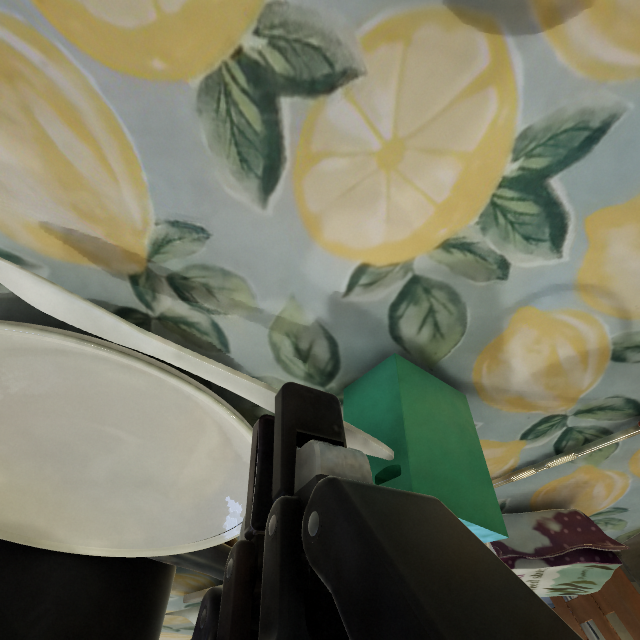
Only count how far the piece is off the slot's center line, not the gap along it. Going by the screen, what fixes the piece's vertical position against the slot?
Bring it lower

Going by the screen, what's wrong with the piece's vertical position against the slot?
It's high

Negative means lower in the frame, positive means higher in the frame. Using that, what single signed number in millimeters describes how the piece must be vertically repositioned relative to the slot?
-6.6 mm

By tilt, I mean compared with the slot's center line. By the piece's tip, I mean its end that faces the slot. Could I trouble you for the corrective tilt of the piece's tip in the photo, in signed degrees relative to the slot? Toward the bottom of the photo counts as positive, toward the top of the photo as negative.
-2°

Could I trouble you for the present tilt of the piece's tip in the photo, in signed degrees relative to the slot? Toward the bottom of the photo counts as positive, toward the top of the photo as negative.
+2°

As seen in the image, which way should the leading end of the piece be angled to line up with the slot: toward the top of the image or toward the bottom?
top

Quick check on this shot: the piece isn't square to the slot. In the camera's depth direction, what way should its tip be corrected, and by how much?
Away from the camera, 13°

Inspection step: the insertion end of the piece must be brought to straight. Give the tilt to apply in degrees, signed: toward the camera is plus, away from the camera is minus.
-13°

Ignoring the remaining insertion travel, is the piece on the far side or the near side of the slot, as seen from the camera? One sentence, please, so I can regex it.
It is on the near side.
